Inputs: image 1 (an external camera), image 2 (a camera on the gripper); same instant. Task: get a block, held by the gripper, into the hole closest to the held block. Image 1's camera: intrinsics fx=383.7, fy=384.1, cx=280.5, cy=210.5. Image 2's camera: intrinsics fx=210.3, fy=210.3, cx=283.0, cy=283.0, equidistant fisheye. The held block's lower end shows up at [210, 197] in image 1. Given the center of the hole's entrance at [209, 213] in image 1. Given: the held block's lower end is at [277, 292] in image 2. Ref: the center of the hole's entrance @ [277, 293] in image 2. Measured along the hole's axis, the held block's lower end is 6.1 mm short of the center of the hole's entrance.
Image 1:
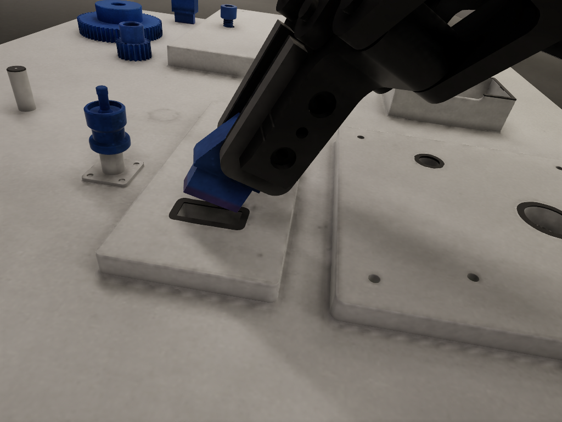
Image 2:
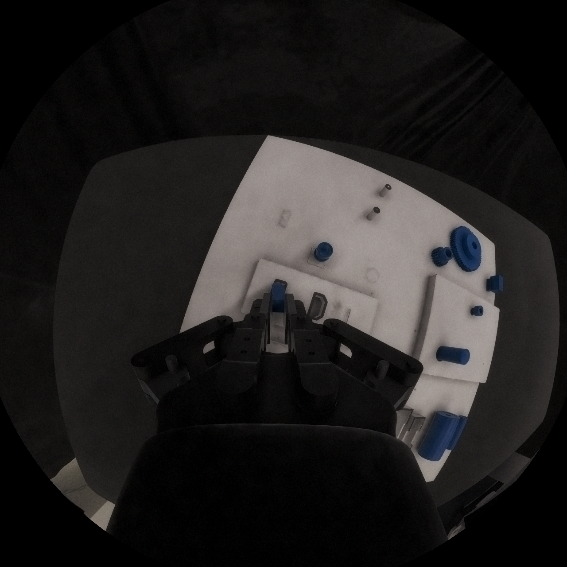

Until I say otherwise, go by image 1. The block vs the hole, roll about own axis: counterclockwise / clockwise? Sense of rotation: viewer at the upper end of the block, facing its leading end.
counterclockwise

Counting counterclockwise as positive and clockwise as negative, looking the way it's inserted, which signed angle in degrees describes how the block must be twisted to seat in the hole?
-18.3°

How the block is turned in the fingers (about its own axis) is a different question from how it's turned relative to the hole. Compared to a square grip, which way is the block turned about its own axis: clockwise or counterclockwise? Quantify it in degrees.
0.8° counterclockwise

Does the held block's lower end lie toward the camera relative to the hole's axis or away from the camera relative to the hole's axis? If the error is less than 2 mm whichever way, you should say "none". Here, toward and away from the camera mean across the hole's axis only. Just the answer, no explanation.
none

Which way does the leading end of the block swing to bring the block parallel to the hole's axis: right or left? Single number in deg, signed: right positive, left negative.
27.2

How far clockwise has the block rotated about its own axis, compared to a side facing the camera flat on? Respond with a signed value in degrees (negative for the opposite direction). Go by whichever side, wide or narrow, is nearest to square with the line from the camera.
-20.0

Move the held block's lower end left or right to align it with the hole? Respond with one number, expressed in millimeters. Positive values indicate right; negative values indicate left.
-0.2

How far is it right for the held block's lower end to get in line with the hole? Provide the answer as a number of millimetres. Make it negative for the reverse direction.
-0.2

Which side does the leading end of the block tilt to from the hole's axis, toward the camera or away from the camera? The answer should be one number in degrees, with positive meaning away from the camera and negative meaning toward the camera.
-1.1
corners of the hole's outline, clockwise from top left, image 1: [183, 201], [242, 211], [237, 225], [175, 215]
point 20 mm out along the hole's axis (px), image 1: [209, 158]
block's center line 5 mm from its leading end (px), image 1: [218, 184]
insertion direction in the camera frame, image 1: [-0.10, 0.79, 0.60]
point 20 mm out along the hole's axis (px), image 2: [277, 290]
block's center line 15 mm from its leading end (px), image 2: [278, 299]
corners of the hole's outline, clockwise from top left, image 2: [276, 281], [285, 284], [277, 305], [269, 302]
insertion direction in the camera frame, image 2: [-0.04, 0.16, 0.99]
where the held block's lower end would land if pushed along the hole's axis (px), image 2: [277, 293]
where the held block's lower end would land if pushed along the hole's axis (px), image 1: [210, 212]

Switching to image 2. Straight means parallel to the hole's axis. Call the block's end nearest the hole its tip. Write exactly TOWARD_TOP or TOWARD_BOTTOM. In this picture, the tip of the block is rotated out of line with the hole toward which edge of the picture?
TOWARD_TOP

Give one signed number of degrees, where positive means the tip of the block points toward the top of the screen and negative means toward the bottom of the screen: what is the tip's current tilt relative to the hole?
27.3

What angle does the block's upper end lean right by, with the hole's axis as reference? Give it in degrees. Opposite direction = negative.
-0.1
